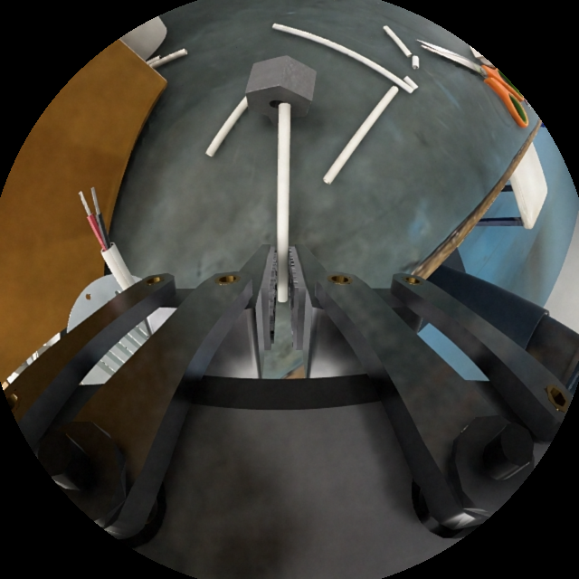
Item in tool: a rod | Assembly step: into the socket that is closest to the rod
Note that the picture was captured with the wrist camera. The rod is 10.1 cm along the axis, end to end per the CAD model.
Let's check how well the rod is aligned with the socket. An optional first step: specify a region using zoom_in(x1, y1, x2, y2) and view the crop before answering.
zoom_in(230, 80, 330, 180)
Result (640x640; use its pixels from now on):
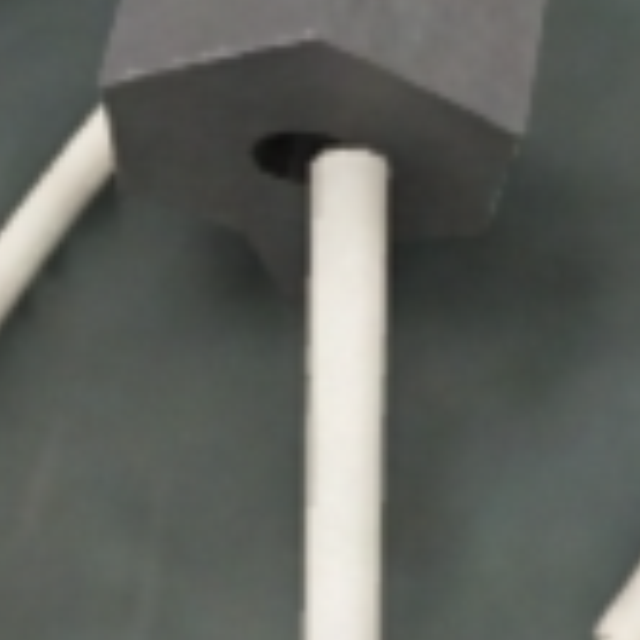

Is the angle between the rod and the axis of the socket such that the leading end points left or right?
Left

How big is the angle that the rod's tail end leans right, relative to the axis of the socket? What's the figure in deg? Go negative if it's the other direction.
+8

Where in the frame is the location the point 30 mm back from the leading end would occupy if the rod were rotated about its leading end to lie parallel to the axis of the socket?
[289, 511]

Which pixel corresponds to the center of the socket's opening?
[305, 158]

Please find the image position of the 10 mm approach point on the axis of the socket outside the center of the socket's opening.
[285, 261]

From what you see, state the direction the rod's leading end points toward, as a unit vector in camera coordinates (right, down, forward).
[0.02, -0.90, -0.43]

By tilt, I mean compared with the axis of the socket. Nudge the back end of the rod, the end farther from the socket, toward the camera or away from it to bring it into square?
Toward the camera

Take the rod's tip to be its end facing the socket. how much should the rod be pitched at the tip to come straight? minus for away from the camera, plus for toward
-7°

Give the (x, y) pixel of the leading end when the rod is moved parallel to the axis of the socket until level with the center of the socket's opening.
[354, 144]

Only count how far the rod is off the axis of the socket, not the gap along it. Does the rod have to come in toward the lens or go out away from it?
out

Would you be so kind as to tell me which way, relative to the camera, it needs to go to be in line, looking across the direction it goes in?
Away from the camera

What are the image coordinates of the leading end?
[350, 163]
